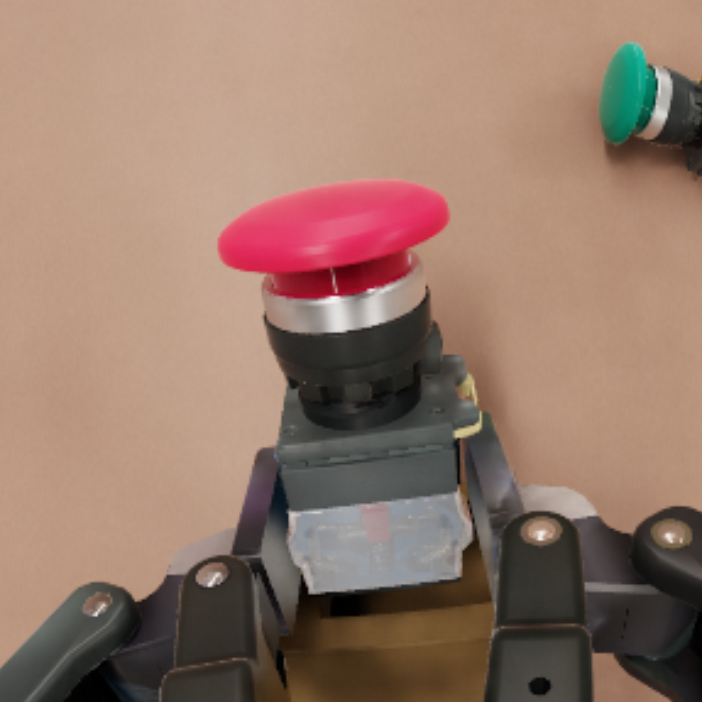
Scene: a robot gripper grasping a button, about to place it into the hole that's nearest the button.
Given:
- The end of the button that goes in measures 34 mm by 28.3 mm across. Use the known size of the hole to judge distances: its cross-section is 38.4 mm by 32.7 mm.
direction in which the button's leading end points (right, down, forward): [0.20, 0.87, 0.45]
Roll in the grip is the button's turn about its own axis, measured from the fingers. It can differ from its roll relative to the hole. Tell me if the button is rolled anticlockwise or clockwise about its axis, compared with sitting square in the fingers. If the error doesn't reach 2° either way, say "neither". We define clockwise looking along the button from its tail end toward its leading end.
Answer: neither
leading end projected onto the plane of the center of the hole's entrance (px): [383, 550]
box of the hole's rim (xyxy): [319, 498, 502, 618]
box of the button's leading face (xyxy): [311, 500, 460, 601]
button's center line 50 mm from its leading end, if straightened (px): [352, 355]
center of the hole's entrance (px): [407, 555]
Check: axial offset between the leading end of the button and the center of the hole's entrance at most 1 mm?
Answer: yes
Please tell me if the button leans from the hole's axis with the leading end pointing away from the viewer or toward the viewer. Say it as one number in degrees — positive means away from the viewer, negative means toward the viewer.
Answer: 0
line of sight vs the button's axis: 44°
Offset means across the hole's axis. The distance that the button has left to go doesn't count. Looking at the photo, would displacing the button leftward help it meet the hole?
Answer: No
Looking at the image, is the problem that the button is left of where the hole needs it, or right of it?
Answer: It's left of it.
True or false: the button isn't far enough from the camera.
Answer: False
